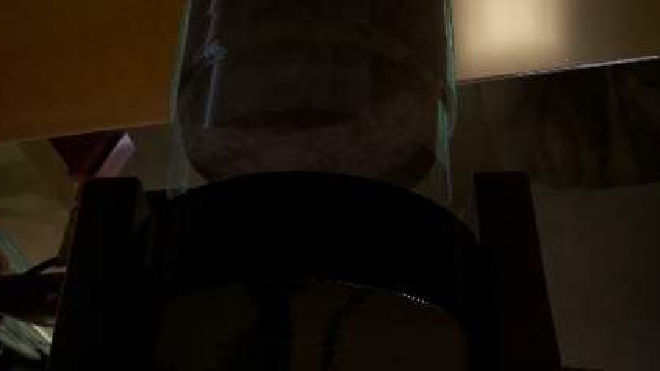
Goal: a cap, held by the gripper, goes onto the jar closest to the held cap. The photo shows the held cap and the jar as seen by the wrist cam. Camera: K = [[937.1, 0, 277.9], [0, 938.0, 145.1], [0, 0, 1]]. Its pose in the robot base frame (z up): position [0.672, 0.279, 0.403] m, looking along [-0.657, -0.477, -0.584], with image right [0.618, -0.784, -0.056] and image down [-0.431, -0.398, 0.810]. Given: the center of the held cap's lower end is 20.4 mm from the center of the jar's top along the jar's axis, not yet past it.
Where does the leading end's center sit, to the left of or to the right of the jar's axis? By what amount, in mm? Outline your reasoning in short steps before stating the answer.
Leading end at (305, 267), jar at (309, 147)
Gap along the axis ≈ 20.4 mm
Pushed straight on, it lands at (311, 139)
Its miss has a component of 1.5 px right
Scale that way ≈ 7.06 px/mm
Offset = 1.5 / 7.06 = 0.2 mm
Answer: 0.2 mm right
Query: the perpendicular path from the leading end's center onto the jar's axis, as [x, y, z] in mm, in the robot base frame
[-1.7, -1.1, 0.0]
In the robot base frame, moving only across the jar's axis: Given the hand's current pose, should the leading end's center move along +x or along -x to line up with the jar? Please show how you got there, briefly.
Move right ≈ -0.2 mm, along [0.62, -0.78, 0.00]
Move to the far side ≈ 2.1 mm, along [-0.78, -0.62, 0.00]
x: -0.2 × 0.62 + 2.1 × -0.78 = -1.8 mm
Answer: -x
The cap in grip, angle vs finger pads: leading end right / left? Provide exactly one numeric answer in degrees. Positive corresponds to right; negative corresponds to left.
2
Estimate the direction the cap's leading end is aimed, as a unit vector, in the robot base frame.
[-0.01, 0.00, -1.00]
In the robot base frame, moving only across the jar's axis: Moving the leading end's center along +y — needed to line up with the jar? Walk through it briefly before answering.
Move right ≈ -0.2 mm, along [0.62, -0.78, 0.00]
Move to the far side ≈ 2.1 mm, along [-0.78, -0.62, 0.00]
y: -0.2 × -0.78 + 2.1 × -0.62 = -1.1 mm
Answer: No
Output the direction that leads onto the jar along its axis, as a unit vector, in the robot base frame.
[0.00, 0.00, -1.00]
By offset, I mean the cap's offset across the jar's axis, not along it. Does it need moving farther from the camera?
Yes.
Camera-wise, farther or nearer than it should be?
Nearer
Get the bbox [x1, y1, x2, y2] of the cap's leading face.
[131, 168, 482, 341]
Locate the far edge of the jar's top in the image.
(306, 215)
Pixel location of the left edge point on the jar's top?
(180, 141)
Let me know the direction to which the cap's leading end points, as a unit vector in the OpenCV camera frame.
[0.05, -0.81, 0.59]
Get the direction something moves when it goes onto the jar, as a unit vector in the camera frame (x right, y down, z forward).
[0.06, -0.81, 0.58]
